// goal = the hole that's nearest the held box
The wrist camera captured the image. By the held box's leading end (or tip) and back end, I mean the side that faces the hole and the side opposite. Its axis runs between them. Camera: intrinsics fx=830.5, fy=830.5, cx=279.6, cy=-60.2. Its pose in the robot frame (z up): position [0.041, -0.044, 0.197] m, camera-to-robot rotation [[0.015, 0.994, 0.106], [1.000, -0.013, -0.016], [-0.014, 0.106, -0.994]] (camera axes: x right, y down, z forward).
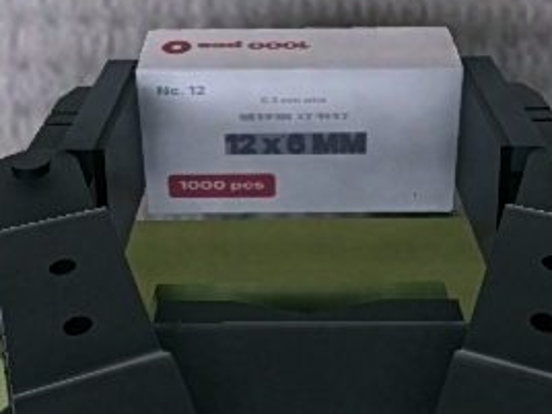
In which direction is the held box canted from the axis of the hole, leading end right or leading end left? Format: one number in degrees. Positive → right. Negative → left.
0
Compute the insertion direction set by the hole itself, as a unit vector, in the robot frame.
[1.00, 0.00, 0.00]
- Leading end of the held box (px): (299, 187)
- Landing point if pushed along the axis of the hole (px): (301, 323)
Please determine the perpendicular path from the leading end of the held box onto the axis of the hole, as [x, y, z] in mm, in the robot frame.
[0.0, -0.1, -5.3]
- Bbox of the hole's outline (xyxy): [139, 281, 463, 339]
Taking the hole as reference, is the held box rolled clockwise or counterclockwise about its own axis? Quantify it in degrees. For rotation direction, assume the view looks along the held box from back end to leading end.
0°
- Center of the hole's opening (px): (300, 308)
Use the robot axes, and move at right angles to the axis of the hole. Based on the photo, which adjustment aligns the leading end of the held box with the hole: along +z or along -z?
-z
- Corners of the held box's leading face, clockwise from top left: (159, 164), (439, 161), (453, 212), (147, 215)
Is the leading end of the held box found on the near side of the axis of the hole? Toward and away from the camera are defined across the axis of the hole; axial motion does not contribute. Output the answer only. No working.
Yes
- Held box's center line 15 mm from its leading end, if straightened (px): (298, 110)
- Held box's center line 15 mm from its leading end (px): (299, 119)
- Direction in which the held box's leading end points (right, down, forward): [0.01, 0.93, 0.37]
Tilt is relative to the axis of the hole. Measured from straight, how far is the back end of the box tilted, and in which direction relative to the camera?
15°, toward the camera
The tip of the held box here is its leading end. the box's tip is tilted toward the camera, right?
no
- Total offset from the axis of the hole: 5.3 mm
